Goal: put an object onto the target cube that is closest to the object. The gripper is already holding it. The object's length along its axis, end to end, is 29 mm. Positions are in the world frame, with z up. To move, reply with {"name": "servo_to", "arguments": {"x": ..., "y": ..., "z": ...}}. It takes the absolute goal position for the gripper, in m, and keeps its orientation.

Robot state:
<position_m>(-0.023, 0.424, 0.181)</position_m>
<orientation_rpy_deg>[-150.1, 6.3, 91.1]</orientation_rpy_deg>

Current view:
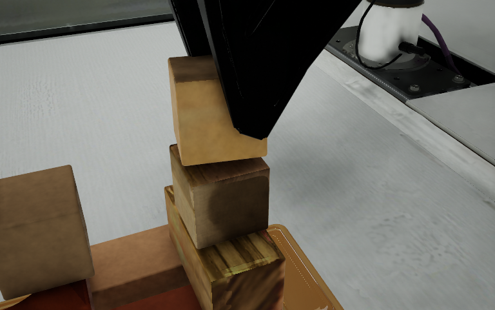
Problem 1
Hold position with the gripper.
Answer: {"name": "servo_to", "arguments": {"x": -0.023, "y": 0.424, "z": 0.181}}
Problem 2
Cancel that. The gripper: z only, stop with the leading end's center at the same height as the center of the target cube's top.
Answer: {"name": "servo_to", "arguments": {"x": -0.023, "y": 0.424, "z": 0.176}}
